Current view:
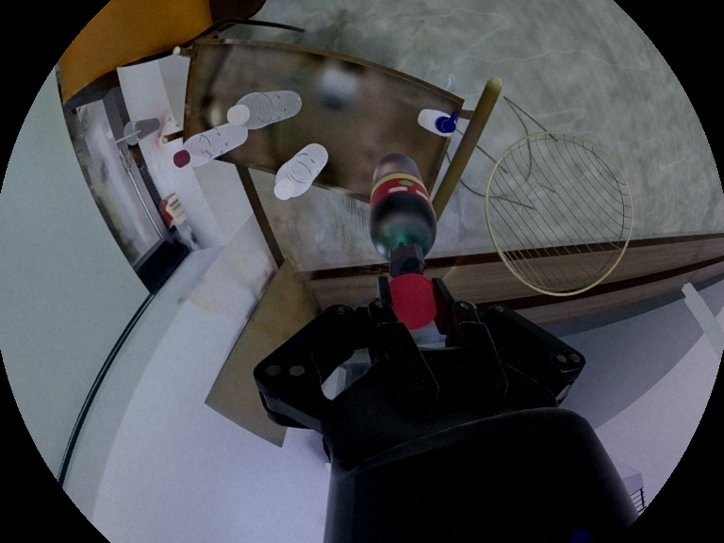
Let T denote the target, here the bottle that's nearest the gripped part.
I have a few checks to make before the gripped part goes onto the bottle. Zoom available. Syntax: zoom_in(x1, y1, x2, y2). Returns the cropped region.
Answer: zoom_in(360, 230, 460, 330)
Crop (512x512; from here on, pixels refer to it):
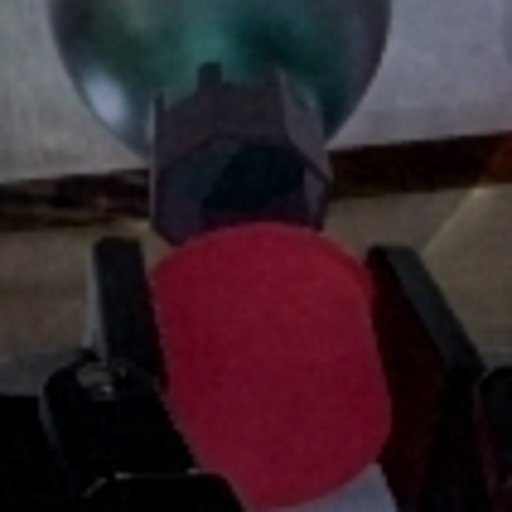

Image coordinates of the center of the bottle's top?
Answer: (240, 206)

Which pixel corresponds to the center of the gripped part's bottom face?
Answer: (251, 318)

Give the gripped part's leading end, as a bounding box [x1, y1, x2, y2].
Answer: [125, 220, 375, 404]

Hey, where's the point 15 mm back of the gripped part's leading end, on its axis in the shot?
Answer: (264, 404)

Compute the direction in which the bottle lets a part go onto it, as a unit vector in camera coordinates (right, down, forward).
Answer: [0.07, -0.64, 0.77]

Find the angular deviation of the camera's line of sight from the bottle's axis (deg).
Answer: 39.6°

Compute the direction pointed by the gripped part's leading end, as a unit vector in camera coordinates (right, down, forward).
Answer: [0.03, -0.63, 0.77]

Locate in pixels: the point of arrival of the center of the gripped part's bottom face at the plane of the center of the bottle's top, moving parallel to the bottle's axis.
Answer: (243, 233)

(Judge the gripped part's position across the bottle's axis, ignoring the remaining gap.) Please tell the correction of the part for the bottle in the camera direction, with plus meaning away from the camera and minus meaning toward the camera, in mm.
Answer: -4.9 mm

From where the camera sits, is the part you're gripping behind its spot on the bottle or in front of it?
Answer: Behind
